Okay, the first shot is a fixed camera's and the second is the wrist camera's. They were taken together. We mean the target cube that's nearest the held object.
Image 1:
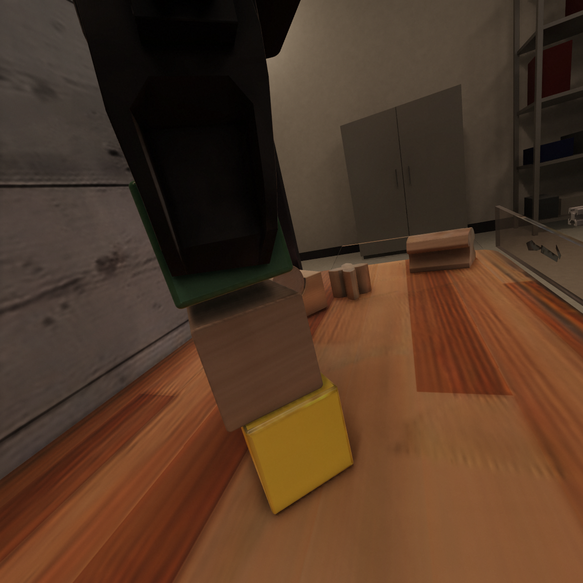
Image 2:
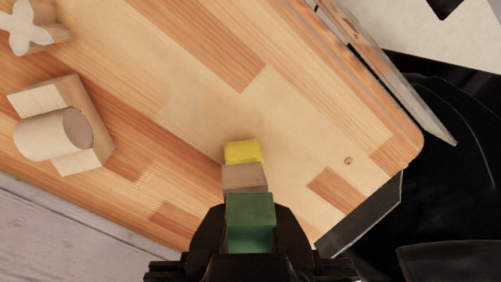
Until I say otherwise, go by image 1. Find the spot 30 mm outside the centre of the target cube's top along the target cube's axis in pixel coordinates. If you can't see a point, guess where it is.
[204, 191]

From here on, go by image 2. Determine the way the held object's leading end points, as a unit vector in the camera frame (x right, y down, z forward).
[0.00, -0.47, 0.88]

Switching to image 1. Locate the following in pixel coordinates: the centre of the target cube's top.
[236, 297]

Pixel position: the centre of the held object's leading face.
[232, 286]

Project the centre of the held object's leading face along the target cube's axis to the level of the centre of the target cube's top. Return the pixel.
[236, 299]

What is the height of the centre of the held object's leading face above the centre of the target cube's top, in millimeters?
4.0 mm

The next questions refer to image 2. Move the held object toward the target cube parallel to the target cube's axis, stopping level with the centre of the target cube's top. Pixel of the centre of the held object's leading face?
[249, 204]

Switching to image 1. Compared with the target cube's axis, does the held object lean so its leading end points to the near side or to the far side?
Near side

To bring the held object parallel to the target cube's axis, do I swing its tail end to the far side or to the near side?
Near side

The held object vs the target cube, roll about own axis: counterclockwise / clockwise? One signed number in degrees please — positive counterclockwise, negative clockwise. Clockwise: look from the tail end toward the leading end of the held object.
-1.8

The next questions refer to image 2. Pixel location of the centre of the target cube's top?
[246, 204]

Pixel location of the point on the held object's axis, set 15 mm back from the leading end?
[250, 226]

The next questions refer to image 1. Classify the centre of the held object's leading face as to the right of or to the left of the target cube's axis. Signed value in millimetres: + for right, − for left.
-0.2

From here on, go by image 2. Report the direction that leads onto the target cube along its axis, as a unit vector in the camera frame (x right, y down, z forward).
[-0.13, -0.45, 0.89]

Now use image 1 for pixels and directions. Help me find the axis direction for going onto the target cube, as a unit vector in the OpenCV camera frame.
[0.22, 0.93, 0.28]

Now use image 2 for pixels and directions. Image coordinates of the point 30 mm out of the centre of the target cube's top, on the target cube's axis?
[252, 239]

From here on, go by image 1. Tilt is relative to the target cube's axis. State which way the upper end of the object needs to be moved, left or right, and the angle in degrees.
Right, 2.3 degrees

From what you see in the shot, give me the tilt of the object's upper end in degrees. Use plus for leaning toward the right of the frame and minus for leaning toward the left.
-2.3°

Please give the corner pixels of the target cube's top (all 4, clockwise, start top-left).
[184, 302], [267, 276], [302, 291], [189, 331]

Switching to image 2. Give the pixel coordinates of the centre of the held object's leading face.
[250, 208]

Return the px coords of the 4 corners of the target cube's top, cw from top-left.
[222, 189], [268, 184], [268, 218], [226, 223]

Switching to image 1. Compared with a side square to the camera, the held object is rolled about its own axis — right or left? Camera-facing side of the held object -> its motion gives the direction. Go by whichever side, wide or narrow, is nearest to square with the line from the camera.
Right
